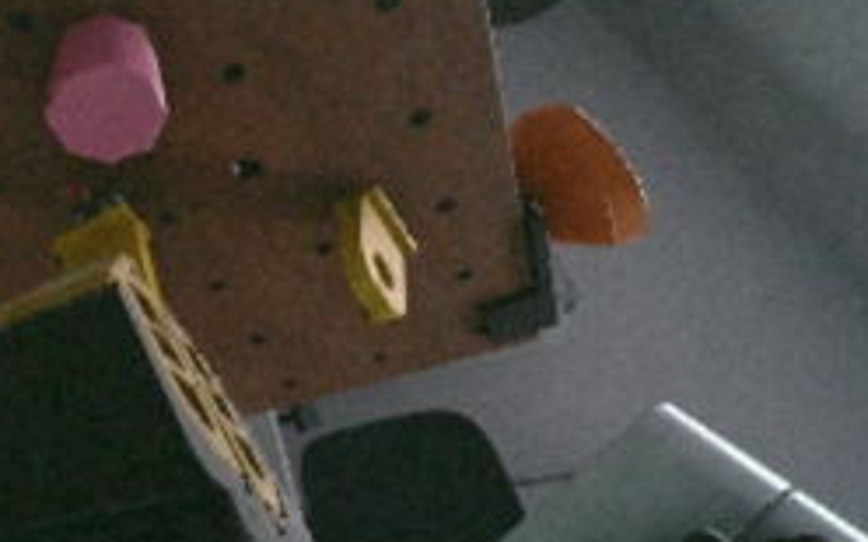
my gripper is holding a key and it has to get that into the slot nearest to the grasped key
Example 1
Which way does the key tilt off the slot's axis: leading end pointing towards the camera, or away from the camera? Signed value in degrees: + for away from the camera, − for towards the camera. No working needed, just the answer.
2.8

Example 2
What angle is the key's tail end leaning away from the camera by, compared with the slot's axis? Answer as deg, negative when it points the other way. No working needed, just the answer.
-2.8

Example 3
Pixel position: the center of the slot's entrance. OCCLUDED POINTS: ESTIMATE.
[82, 203]

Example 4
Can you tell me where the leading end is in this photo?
[95, 201]

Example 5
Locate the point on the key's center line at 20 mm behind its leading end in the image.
[102, 248]

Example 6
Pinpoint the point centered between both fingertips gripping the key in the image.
[107, 273]

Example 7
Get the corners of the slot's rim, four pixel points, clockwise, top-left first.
[55, 190], [79, 179], [109, 215], [86, 225]

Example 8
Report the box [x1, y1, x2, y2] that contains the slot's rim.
[55, 179, 109, 225]

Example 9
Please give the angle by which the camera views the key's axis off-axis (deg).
41.7°

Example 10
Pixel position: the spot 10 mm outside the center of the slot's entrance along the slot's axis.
[81, 226]

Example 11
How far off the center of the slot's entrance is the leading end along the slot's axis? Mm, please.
2 mm

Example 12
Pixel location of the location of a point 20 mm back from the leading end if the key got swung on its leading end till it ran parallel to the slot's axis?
[93, 250]

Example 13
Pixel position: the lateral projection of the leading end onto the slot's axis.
[82, 208]

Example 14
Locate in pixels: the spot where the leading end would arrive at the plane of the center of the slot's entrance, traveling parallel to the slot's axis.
[96, 196]
